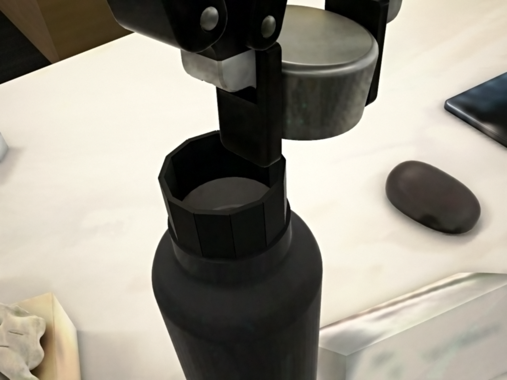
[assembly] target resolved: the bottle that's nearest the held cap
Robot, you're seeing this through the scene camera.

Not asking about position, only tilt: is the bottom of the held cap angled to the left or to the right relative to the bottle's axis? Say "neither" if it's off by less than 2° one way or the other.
Left
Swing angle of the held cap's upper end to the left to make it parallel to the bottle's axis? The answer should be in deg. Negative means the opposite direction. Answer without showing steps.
9
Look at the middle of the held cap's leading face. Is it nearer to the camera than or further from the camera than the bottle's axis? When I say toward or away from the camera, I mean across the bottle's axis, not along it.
Further
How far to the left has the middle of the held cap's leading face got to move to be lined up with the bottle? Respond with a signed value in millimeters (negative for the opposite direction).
25
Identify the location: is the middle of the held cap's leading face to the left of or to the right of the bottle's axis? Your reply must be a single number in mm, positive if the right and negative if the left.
25
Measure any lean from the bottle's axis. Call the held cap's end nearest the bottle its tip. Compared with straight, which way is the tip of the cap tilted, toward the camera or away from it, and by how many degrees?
Toward the camera, 4°
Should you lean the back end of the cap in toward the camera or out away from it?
toward
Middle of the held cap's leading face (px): (290, 99)
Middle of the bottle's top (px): (222, 168)
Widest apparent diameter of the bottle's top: 128 px
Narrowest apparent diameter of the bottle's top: 85 px
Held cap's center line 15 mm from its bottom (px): (296, 58)
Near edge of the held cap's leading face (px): (299, 141)
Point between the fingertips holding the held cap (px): (304, 130)
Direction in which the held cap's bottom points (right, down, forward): [-0.08, 0.75, 0.65]
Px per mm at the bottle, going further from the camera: 2.0
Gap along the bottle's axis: 14 mm
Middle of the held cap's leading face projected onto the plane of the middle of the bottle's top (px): (291, 132)
